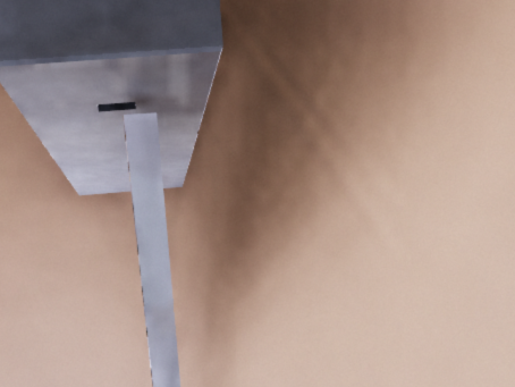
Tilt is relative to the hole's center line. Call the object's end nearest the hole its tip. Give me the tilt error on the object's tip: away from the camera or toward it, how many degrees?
Toward the camera, 12°

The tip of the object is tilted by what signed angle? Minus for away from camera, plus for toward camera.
+12°

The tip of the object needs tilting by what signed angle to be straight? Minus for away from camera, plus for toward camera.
-12°

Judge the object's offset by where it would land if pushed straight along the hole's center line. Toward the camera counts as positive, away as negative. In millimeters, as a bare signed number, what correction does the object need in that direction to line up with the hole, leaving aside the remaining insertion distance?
-4

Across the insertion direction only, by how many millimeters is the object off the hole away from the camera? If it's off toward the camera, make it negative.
-4 mm

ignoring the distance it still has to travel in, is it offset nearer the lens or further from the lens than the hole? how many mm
nearer the lens, 4 mm

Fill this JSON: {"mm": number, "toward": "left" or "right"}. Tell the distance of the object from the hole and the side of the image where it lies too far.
{"mm": 4, "toward": "right"}
